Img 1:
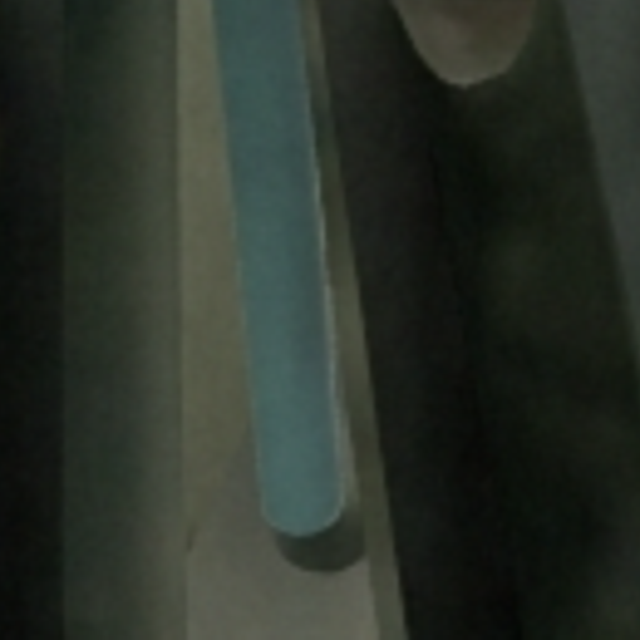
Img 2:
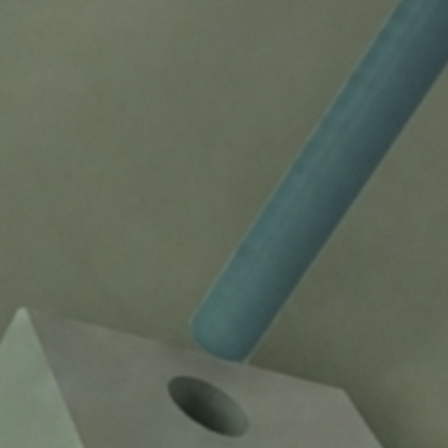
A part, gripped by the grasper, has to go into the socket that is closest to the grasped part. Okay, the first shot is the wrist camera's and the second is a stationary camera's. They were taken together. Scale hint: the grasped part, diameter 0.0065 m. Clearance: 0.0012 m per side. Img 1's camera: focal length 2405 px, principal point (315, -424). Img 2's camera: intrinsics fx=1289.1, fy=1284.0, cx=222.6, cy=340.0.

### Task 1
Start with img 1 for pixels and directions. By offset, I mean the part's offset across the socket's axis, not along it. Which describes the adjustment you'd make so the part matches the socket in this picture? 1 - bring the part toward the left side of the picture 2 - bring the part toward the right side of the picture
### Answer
2

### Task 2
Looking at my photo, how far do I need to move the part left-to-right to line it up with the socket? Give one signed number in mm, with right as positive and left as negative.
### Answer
+1.7 mm

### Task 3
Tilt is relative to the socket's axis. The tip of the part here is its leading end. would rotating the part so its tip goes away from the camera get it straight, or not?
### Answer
yes

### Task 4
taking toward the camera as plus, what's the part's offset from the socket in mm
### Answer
+2.4 mm
